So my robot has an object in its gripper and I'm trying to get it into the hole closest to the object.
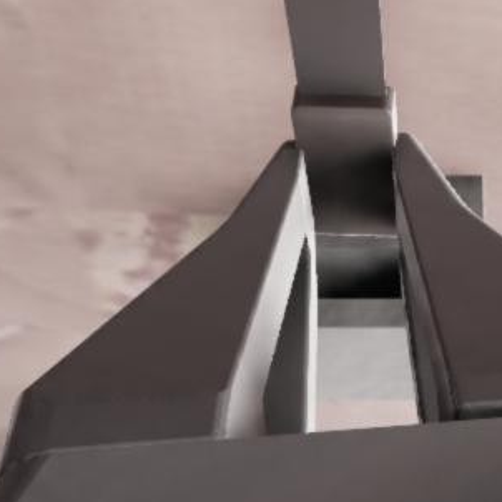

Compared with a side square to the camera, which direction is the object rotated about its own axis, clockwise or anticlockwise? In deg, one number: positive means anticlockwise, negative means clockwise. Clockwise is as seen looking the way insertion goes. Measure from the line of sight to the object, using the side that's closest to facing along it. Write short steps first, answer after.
Across its leading end, its midline runs from (312, 223) to (401, 226)
Square to the camera, that would run from (312, 229) to (401, 219)
So it's rolled about 11° clockwise
Final answer: -11
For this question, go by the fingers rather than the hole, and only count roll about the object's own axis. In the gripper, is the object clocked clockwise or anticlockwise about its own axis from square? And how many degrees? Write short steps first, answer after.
Across its leading end, its midline runs from (312, 223) to (401, 226)
Square in the fingers, that would run from (312, 228) to (401, 221)
So it's rolled about 8° clockwise
Final answer: Clockwise, 8°
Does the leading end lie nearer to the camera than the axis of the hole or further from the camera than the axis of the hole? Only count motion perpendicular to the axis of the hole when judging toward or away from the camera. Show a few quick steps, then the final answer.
Leading end at (357, 224), hole at (363, 272)
Gap along the axis ≈ 18.5 mm
Pushed straight in, it lands at (364, 288)
Its miss has a component of 15.8 px nearer to the camera
Scale that way ≈ 4.88 px/mm
Offset = 15.8 / 4.88 = 3.2 mm
Final answer: Nearer
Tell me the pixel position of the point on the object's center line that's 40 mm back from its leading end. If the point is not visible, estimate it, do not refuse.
(336, 42)
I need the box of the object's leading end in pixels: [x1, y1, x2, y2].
[311, 210, 402, 239]
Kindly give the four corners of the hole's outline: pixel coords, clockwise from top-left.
(309, 247), (420, 247), (419, 298), (304, 298)
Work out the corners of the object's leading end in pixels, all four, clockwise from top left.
(314, 210), (402, 213), (400, 239), (311, 236)
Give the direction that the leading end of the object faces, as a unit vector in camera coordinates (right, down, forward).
[0.02, 0.60, 0.80]
